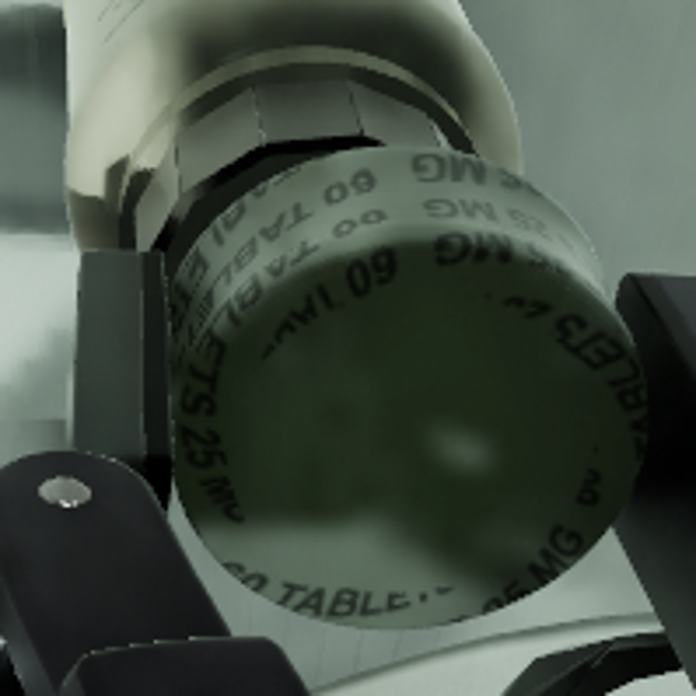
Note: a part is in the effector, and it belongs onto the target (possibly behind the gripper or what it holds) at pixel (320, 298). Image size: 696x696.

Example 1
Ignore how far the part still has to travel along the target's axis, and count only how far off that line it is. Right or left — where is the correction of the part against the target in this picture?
Left

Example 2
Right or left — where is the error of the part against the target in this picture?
Right
